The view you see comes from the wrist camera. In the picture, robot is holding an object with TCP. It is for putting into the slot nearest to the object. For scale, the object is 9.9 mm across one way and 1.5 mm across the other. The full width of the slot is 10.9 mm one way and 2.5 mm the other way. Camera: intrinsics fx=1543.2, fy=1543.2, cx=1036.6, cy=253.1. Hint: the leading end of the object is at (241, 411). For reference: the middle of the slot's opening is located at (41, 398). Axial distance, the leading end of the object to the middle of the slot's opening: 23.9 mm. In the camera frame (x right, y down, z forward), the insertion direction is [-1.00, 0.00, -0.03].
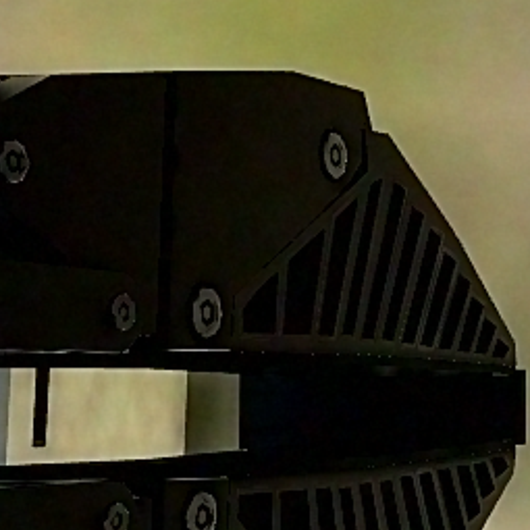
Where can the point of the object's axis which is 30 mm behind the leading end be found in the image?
(465, 407)
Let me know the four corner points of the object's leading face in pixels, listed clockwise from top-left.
(238, 374), (245, 374), (244, 448), (238, 449)
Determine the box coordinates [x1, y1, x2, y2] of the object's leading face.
[238, 374, 245, 449]
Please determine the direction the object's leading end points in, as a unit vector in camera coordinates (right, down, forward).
[-1.00, 0.02, 0.03]
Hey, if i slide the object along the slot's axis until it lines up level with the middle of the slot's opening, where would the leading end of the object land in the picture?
(58, 411)
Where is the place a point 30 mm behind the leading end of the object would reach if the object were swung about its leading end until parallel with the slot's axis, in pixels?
(469, 411)
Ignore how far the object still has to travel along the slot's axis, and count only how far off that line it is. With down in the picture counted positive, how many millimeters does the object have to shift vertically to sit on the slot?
-1.8 mm
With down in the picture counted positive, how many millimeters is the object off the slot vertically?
1.8 mm
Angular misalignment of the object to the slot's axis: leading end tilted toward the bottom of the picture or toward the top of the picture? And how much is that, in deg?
Down, 1°
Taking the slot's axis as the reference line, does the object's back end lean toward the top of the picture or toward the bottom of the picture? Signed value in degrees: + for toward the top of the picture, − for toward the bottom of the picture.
1
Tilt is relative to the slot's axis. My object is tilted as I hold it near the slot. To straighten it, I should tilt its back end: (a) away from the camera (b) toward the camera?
a
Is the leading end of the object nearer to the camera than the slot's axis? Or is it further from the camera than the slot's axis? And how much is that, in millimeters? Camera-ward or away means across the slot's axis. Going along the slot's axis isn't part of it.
Further, 3.8 mm
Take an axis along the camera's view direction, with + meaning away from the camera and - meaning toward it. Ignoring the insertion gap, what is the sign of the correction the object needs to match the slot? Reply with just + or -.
-
